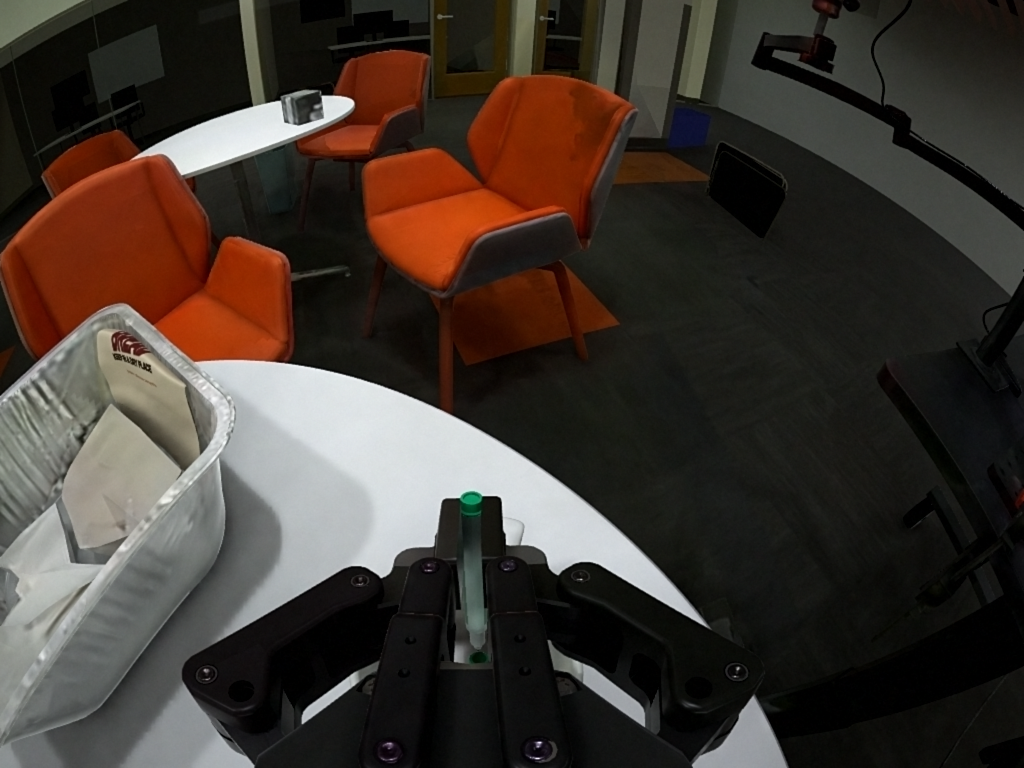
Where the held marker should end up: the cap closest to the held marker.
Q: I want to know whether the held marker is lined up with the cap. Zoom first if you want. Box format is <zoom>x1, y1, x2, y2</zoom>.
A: <zoom>440, 590, 540, 690</zoom>
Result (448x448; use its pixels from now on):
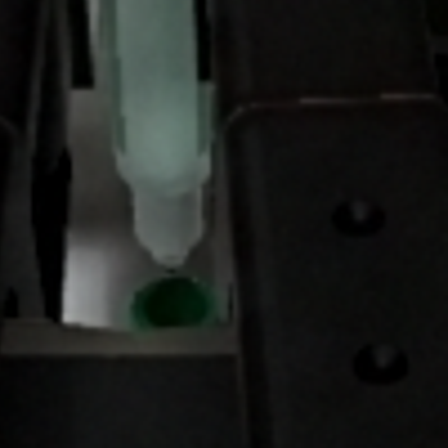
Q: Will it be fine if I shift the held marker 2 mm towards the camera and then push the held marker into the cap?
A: No. Tilt the held marker's back end 8° away from the camera, pivoting on its leading end. Then make that move, and push it straight in.
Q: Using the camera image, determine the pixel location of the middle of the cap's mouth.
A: [175, 307]
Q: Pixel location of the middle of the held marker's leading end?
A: [171, 270]
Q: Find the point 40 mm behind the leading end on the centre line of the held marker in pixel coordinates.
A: [158, 46]
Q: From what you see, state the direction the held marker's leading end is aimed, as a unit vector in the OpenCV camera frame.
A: [-0.02, 0.92, 0.39]
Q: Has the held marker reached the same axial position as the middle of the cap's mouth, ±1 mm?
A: no
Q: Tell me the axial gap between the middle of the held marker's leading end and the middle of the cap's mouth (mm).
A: 4 mm
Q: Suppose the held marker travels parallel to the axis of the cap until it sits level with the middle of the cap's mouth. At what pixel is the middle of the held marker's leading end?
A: [172, 293]
